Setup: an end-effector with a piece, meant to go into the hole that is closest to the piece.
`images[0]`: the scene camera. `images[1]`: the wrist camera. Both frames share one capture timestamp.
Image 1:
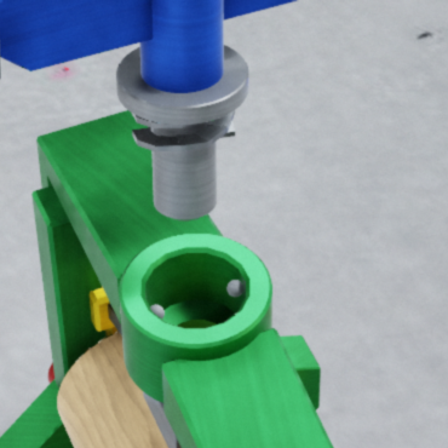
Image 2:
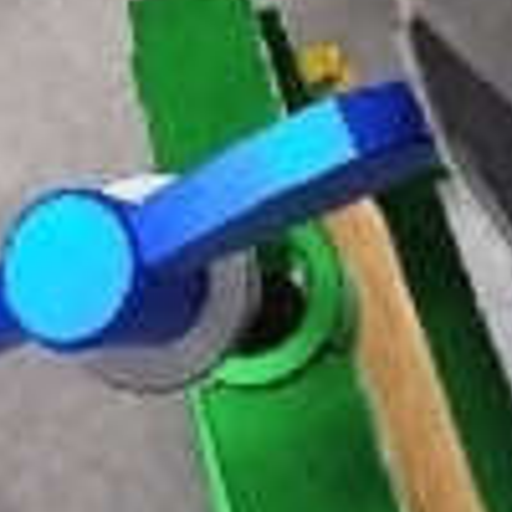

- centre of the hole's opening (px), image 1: [195, 287]
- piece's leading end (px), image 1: [185, 207]
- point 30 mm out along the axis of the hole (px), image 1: [191, 179]
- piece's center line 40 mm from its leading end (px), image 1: [181, 24]
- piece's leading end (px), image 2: [222, 289]
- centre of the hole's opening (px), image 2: [246, 285]
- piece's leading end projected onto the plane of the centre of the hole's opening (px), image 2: [252, 316]
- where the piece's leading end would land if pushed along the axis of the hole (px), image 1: [188, 270]
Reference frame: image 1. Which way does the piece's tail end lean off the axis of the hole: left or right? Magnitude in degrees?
right, 1°
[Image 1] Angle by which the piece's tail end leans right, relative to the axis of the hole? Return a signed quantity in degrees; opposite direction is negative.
+1
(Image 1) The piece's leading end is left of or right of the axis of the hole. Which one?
left
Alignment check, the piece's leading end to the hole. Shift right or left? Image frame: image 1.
right
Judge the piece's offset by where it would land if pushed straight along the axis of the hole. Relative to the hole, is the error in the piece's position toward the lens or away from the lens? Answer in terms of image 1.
Away from the lens
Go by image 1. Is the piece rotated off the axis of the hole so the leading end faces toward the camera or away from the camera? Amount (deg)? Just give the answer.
toward, 11°
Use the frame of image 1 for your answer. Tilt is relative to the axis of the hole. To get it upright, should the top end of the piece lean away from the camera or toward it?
toward
